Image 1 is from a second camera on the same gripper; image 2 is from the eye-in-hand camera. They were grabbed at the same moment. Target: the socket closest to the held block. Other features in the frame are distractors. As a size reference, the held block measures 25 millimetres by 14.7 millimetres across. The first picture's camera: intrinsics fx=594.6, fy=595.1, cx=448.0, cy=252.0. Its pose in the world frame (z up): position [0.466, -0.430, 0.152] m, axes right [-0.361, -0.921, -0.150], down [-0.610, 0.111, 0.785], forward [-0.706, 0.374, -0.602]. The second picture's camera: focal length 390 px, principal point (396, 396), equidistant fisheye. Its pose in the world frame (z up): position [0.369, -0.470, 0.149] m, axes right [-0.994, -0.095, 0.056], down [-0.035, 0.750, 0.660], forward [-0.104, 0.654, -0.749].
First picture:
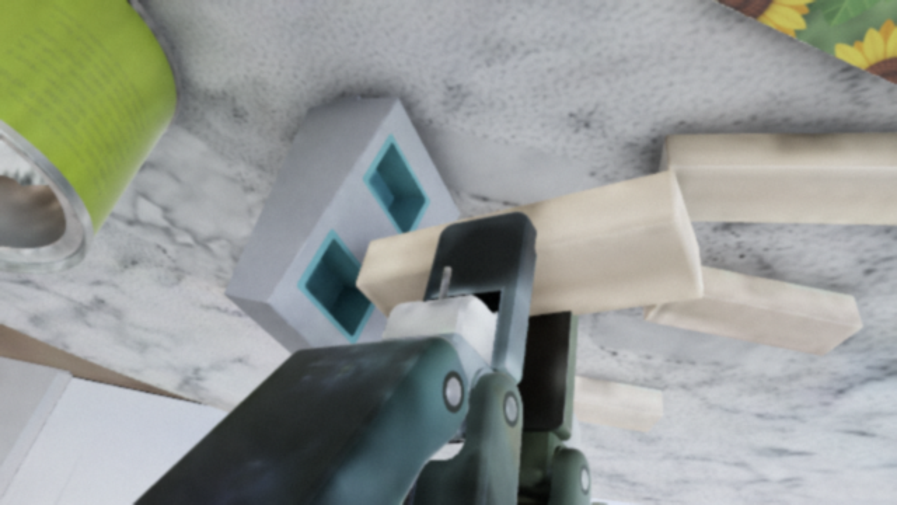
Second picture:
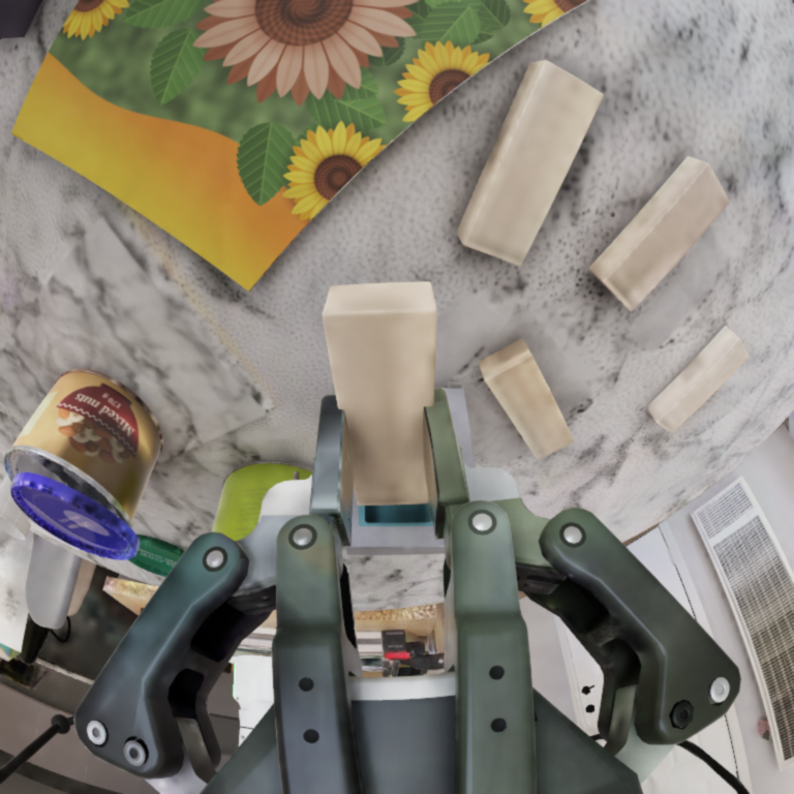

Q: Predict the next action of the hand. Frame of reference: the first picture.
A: Swing the held block's rear end 16 degrees down in the image, pivoting on its leading end. Move the held block 1.5 mm down in the image and 3.7 mm away from the camera. Then push it straight in.

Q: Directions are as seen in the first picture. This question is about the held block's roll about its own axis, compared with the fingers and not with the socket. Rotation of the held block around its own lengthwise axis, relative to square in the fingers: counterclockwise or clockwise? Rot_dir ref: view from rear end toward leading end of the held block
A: Clockwise
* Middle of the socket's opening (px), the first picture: (343, 289)
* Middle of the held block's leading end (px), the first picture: (388, 291)
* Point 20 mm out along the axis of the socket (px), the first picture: (400, 298)
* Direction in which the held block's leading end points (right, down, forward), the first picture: [-0.87, 0.18, 0.47]
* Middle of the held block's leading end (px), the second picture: (392, 488)
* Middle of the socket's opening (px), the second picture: (398, 503)
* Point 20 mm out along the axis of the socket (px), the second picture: (404, 486)
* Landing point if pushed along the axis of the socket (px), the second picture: (388, 504)
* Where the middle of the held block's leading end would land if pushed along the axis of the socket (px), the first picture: (335, 282)
